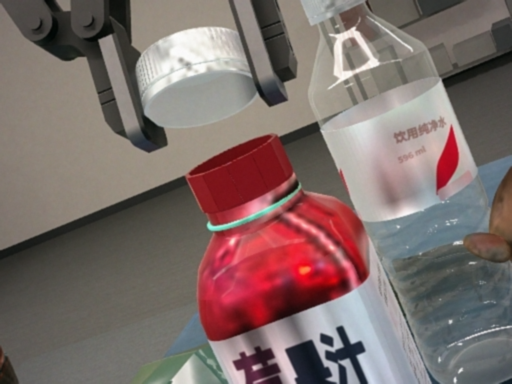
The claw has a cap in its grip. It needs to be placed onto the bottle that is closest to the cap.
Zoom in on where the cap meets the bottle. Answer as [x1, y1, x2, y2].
[80, 10, 330, 260]
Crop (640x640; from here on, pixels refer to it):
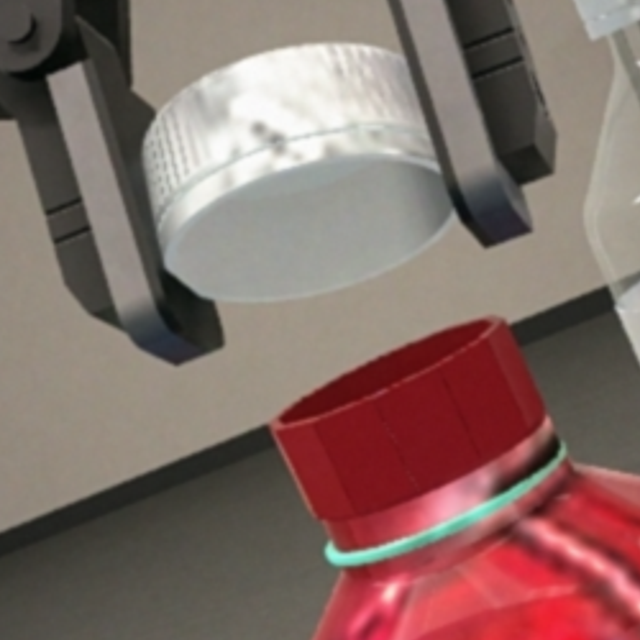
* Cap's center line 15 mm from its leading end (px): x=289, y=131
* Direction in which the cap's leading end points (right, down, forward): [0.26, 0.92, -0.30]
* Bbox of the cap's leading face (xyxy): [165, 153, 465, 302]
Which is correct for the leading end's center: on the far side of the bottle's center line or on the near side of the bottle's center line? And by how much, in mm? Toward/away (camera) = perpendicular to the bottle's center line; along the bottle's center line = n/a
Can't tell exactly from this view: probably between 4 mm to the near side and 7 mm to the far side. I'd look again from closer, or from another side.
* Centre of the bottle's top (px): x=385, y=371
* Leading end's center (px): x=316, y=232
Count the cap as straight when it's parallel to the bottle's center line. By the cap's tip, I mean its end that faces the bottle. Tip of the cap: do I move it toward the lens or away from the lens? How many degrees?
Away from the lens, 28°
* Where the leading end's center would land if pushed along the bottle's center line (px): x=382, y=372
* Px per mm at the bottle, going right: 7.6
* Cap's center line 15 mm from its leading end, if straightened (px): x=266, y=125
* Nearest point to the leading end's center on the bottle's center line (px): x=319, y=231
